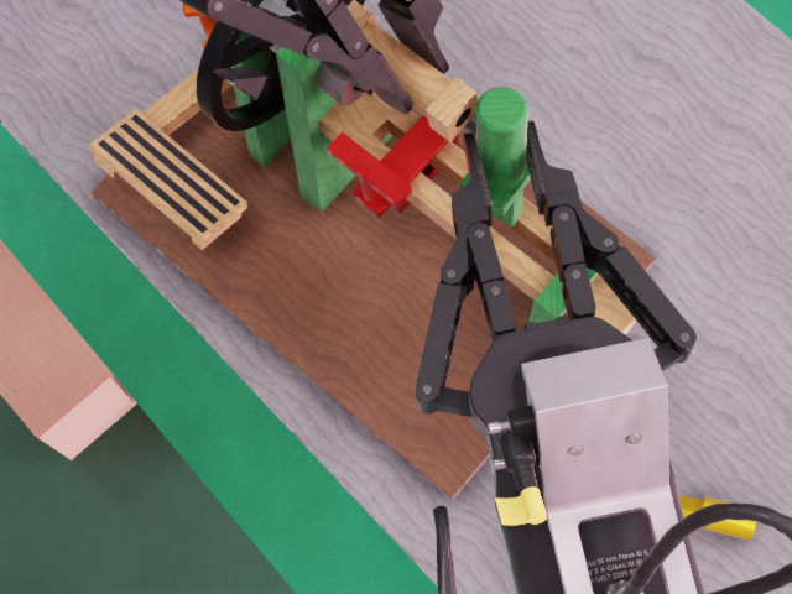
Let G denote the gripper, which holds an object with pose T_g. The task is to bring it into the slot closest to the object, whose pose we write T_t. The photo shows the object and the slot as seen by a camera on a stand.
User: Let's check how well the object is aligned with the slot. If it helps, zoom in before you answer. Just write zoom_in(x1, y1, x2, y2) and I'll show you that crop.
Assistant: zoom_in(330, 90, 600, 360)
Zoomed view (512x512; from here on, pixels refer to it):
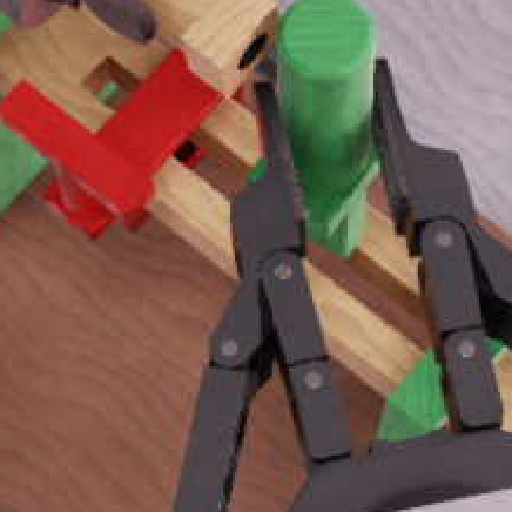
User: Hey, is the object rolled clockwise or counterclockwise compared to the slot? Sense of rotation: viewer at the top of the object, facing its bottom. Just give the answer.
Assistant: Counterclockwise
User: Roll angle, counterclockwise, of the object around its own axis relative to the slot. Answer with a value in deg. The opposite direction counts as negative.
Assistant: +6
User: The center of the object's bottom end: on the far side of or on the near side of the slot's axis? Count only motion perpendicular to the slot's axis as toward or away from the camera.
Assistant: Far side
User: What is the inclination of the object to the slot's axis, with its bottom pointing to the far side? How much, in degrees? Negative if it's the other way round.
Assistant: -4
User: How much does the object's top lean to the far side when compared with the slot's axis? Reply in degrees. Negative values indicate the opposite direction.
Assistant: +4
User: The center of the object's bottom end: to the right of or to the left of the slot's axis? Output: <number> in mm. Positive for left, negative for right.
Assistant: -2.6
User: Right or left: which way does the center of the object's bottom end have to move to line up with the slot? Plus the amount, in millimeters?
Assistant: Left, 2.6 mm
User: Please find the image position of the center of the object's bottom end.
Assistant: (323, 227)
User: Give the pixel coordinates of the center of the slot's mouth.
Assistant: (312, 240)
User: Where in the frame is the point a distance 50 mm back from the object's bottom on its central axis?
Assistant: (324, 139)
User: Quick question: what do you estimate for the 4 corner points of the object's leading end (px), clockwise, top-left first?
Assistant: (301, 193), (366, 232), (344, 262), (280, 222)
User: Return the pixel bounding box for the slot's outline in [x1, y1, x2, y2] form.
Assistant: [171, 125, 457, 358]
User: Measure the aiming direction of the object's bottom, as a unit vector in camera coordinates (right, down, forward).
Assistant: [0.06, 0.37, 0.93]
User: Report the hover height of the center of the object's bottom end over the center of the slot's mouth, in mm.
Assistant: 3.3 mm
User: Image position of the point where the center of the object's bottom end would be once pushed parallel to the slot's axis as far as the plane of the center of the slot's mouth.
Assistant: (323, 232)
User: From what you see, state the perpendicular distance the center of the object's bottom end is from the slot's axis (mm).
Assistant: 3.5 mm
